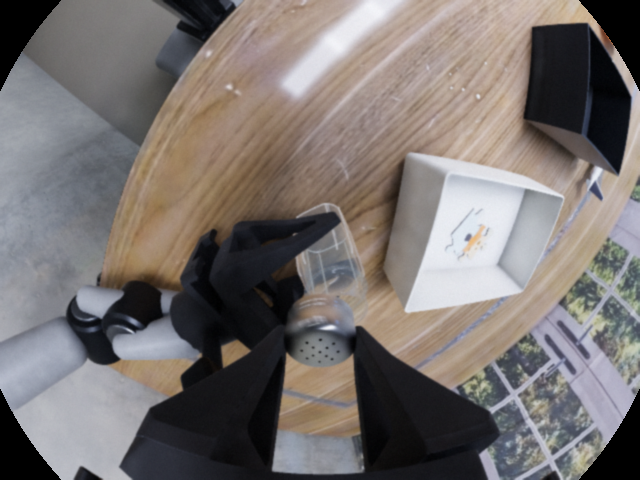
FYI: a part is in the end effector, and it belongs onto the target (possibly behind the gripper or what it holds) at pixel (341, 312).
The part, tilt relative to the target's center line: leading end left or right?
right

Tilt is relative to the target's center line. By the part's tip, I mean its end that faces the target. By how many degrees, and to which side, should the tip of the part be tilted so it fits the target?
6° to the left

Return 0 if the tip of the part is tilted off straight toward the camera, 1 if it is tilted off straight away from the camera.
1

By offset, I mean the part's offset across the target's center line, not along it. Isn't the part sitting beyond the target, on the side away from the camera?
No

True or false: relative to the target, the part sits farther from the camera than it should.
False

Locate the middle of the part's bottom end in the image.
(320, 319)

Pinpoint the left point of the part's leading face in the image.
(288, 322)

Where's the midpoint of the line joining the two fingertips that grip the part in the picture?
(320, 335)

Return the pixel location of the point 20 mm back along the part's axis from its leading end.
(320, 350)

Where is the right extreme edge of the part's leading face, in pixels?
(353, 315)

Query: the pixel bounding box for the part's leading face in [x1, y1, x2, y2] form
[287, 293, 353, 340]

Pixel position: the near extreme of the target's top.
(338, 291)

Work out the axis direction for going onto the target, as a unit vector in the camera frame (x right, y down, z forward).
[-0.10, -0.50, 0.86]

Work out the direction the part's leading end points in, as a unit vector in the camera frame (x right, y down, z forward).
[0.01, -0.43, 0.90]

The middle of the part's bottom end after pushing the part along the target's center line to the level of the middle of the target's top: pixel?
(319, 311)

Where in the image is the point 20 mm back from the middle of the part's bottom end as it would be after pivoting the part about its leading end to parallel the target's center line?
(325, 352)
